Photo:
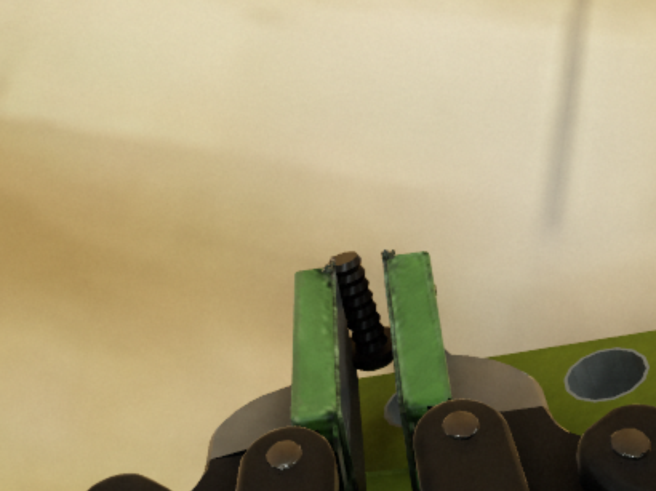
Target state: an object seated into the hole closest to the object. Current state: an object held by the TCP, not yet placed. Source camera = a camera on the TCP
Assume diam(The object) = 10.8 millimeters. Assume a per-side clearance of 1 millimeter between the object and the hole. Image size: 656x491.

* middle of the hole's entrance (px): (420, 401)
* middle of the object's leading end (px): (377, 361)
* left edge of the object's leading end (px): (351, 371)
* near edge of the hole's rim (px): (429, 420)
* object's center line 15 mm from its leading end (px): (350, 282)
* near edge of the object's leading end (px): (382, 374)
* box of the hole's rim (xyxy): [387, 378, 454, 425]
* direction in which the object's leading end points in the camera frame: [0.31, 0.94, 0.14]
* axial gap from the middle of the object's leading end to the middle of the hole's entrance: 1.15 cm
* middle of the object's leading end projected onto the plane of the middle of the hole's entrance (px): (401, 419)
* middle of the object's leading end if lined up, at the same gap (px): (396, 344)
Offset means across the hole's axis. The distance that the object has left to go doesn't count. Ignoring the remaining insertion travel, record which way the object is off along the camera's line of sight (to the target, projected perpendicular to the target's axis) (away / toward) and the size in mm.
Toward, 2.7 mm
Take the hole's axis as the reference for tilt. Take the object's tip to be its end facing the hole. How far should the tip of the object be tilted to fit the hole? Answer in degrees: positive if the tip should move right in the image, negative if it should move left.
+4°
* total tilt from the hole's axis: 4°
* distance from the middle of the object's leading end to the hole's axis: 0.50 cm
